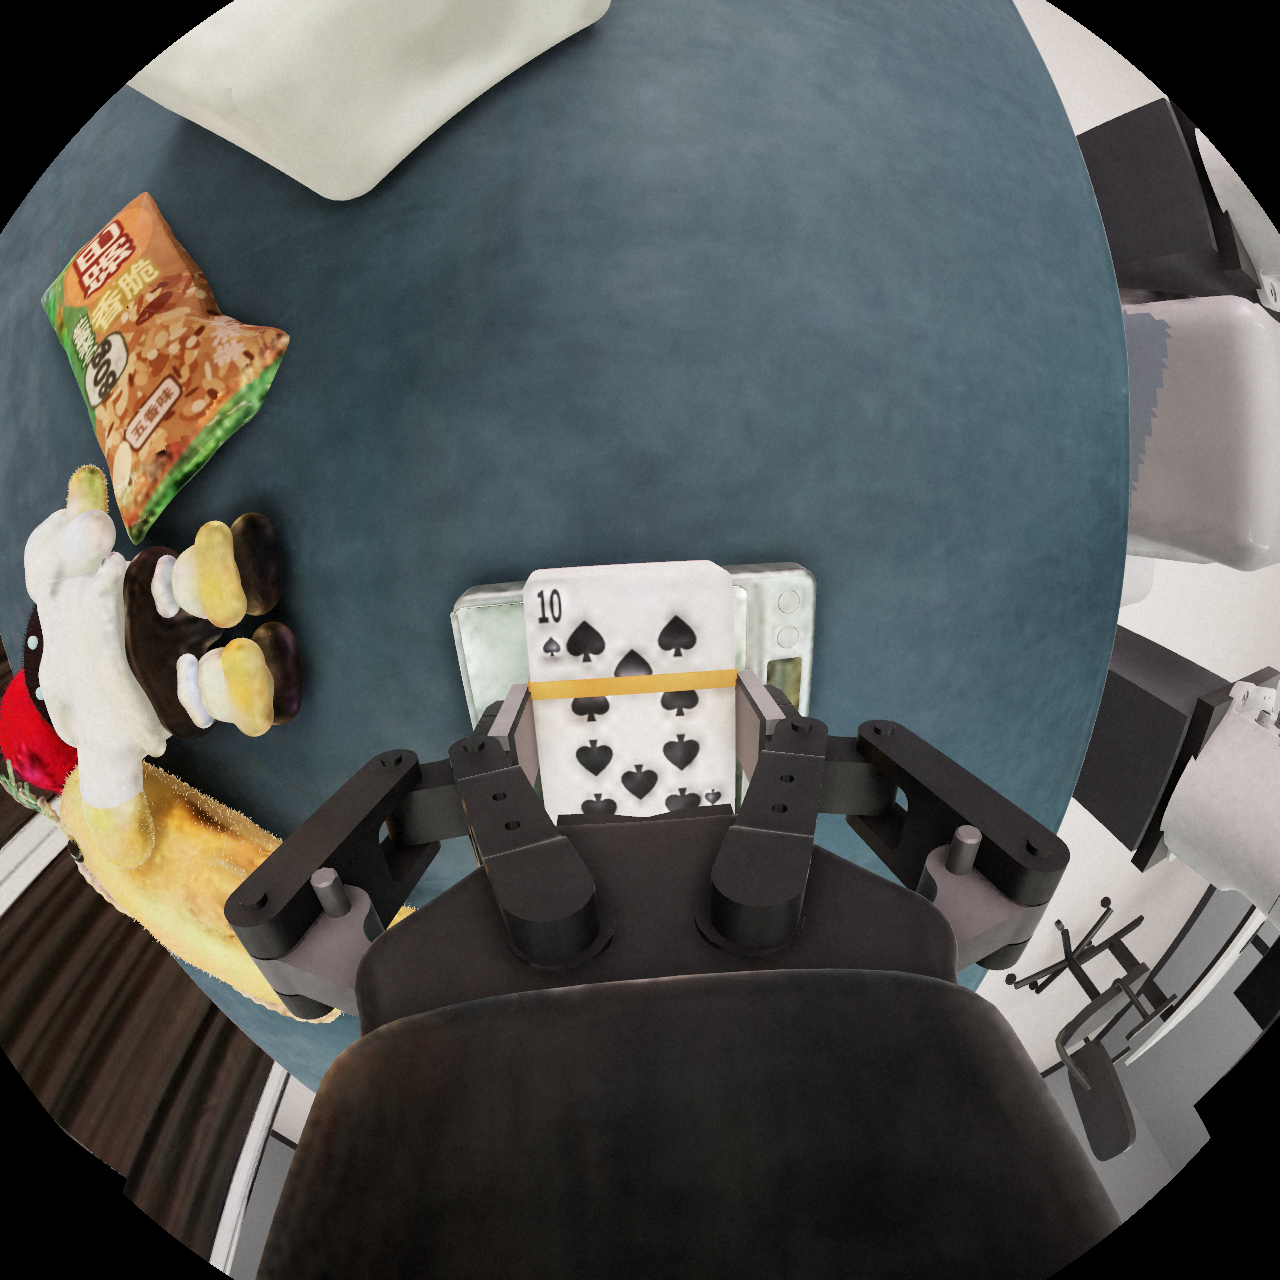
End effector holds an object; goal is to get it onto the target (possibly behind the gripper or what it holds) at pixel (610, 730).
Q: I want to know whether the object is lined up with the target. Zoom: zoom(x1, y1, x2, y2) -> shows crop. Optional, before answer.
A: zoom(270, 330, 940, 1000)
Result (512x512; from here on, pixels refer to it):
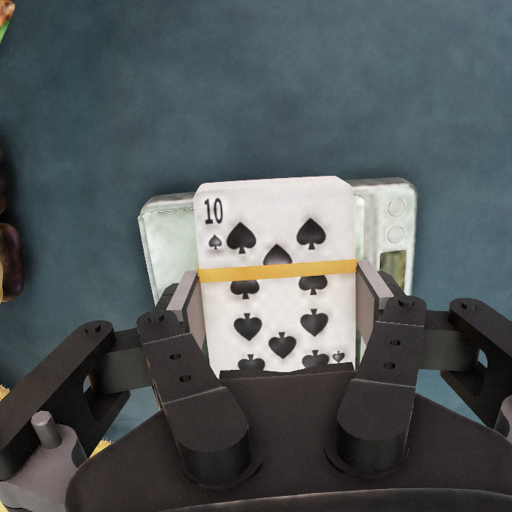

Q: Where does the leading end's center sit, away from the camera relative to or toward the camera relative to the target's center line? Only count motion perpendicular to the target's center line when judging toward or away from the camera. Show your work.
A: Leading end at (275,284), target at (259,305)
Gap along the axis ≈ 16.3 mm
Pushed straight on, it lands at (273,268)
Its miss has a component of 36.5 px toward the camera
Scale that way ≈ 1.95 px/mm
Offset = 36.5 / 1.95 = 18.7 mm
=> Toward

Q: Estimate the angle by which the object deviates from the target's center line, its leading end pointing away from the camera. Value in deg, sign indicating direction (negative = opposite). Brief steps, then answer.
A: If it were straight, the object would be seen about 27° from end-on
It's seen about 16° from end-on
Its tail end leans 27 - 16 = 11° toward the camera, so its leading end points away from the camera
=> 11

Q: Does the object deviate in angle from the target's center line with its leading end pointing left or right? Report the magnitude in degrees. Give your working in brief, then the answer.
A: Leading end at (275,284)
10 mm back along its center line: (276,291)
If it were straight, that would be at (276,296)
The difference has a component of 0.4 px left
At about 2.59 px/mm, that's 0.4 / 2.59 = 0.2 mm
Its tail end leans asin(0.2 / 10) = 1° that way, so its leading end points right
=> Right, 1 deg

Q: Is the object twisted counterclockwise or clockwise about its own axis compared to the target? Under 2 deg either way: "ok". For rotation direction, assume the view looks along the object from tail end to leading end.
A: ok

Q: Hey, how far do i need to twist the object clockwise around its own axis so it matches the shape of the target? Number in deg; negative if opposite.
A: -1

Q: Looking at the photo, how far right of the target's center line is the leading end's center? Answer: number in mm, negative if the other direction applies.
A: 7.4

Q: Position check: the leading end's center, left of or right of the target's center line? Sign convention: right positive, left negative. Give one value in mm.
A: 7.4
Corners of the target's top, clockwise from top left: (138,214), (365,196), (359,374), (176,388)
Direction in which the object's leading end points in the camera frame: [-0.04, -0.16, 0.99]
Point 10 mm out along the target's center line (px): (260,316)
